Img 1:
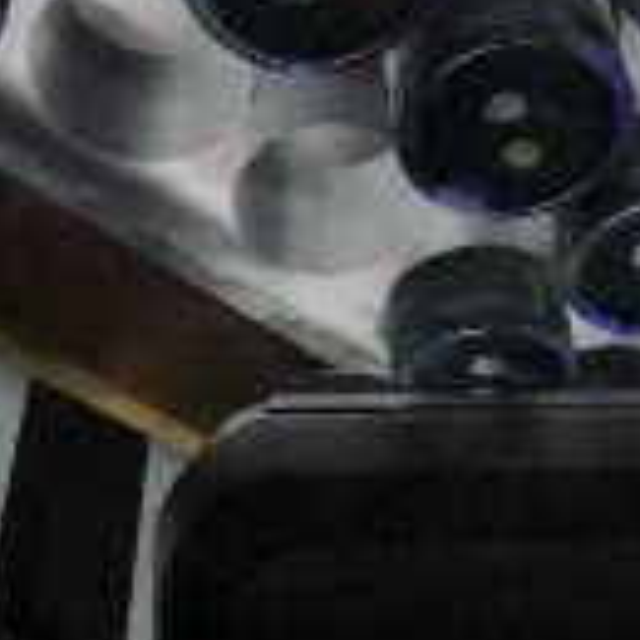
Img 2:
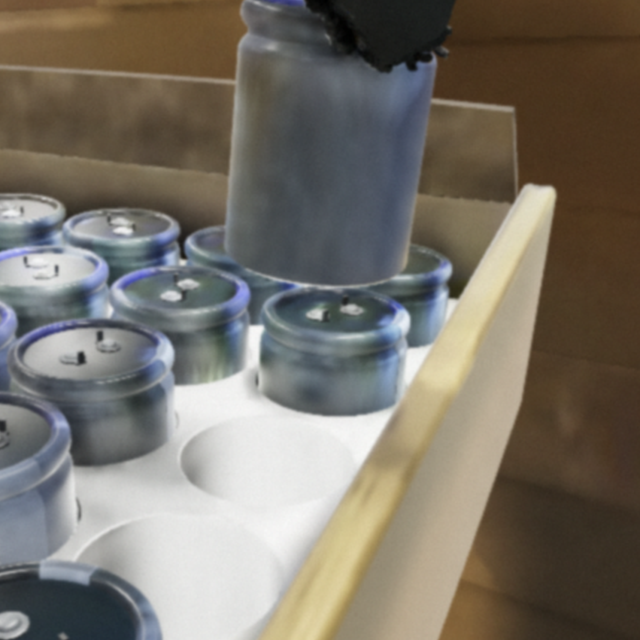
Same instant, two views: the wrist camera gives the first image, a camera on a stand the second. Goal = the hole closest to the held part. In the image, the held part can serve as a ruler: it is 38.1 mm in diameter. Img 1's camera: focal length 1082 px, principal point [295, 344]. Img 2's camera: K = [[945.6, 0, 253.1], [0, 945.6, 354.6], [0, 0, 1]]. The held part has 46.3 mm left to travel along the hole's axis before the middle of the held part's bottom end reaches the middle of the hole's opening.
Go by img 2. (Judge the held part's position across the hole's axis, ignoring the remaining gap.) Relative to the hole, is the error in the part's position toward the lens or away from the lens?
Away from the lens
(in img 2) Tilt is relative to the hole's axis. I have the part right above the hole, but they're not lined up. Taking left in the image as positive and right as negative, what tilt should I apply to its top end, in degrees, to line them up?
4°
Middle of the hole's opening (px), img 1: [332, 207]
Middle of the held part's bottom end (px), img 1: [339, 430]
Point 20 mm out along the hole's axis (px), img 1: [334, 282]
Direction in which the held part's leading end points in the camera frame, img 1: [0.01, -0.80, 0.60]
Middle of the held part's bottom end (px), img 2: [314, 257]
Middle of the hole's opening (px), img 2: [266, 456]
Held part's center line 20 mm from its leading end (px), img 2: [324, 163]
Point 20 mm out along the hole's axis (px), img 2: [269, 377]
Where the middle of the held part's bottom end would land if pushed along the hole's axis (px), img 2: [305, 448]
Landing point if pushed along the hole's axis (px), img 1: [334, 243]
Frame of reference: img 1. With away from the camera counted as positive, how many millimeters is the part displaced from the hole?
9.8 mm
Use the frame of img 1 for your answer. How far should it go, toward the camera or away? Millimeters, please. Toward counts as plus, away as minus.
+9.8 mm
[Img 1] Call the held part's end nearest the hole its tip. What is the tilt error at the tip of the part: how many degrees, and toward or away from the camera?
4° toward the camera
